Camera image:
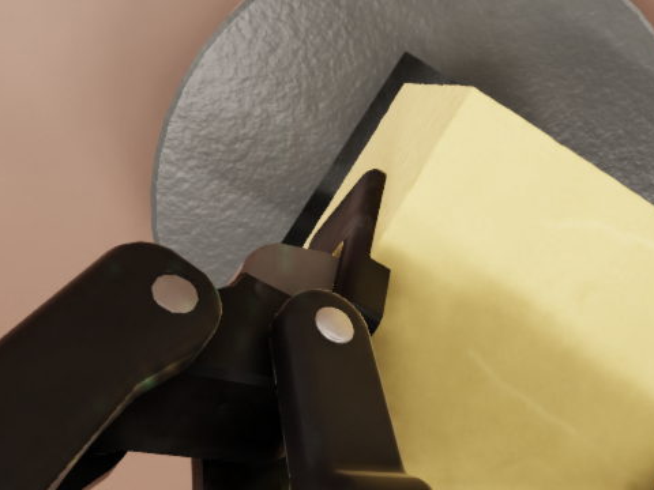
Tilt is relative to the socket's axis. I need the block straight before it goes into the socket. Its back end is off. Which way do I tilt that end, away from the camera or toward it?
Away from the camera.

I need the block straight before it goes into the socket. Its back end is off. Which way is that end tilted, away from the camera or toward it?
Toward the camera.

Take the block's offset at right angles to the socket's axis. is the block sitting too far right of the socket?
no

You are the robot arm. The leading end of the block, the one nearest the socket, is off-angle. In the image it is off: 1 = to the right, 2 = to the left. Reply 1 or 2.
2

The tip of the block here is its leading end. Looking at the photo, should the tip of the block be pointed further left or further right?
It should be pointed further right.

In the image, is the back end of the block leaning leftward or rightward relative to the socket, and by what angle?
Rightward, 8°
